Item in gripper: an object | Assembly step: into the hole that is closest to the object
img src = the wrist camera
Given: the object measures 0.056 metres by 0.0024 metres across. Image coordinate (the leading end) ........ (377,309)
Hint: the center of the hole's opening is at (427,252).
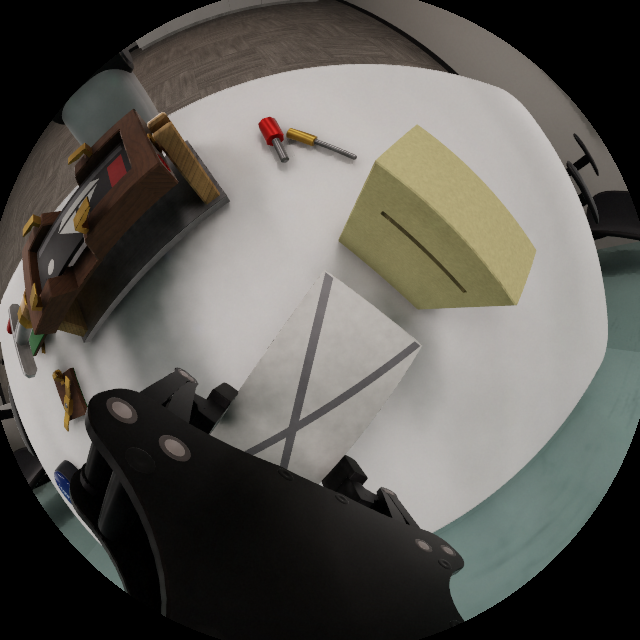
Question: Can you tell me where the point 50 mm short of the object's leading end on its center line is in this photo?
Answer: (309,405)
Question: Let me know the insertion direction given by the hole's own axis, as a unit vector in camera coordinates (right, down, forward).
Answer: [0.63, -0.78, 0.03]
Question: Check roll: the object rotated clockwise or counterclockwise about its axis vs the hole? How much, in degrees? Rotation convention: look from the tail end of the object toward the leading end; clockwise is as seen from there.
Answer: clockwise, 1°
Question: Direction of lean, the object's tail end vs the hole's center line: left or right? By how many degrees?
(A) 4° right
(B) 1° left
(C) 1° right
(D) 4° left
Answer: A
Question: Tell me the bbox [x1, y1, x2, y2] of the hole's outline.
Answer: [380, 210, 467, 292]
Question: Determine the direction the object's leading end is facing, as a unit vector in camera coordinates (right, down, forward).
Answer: [0.58, -0.81, 0.08]
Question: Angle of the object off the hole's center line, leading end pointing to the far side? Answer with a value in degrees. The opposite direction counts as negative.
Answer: 3
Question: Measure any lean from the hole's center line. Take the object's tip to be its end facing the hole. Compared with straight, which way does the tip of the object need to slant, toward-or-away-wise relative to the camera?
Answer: Toward the camera
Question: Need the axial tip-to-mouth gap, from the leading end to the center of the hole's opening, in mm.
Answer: 37 mm
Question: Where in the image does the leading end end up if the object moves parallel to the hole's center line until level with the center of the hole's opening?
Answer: (421,248)
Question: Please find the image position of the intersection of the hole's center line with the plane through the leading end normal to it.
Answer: (383,313)
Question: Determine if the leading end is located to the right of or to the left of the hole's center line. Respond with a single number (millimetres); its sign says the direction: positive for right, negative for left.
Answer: -3
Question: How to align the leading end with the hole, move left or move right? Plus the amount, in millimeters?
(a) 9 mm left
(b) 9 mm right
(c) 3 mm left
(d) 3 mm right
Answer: d
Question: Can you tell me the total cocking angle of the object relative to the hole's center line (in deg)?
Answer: 5°
